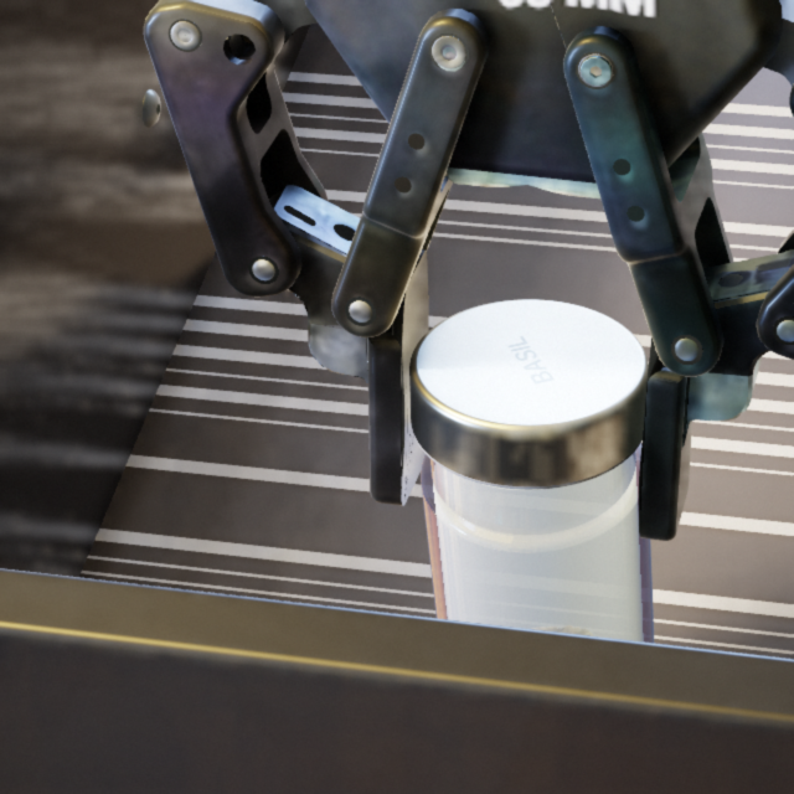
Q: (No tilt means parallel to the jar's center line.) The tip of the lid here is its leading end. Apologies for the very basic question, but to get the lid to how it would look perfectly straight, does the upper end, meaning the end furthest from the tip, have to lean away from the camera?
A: No
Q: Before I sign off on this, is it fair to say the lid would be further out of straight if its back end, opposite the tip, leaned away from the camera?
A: Yes
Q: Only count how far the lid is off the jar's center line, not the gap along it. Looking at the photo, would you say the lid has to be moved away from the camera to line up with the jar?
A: Yes
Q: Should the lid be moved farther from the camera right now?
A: Yes
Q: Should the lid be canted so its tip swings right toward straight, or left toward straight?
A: Right
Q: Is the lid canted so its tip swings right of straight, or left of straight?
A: Left
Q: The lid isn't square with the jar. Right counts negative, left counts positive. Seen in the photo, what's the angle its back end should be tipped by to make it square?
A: 4°
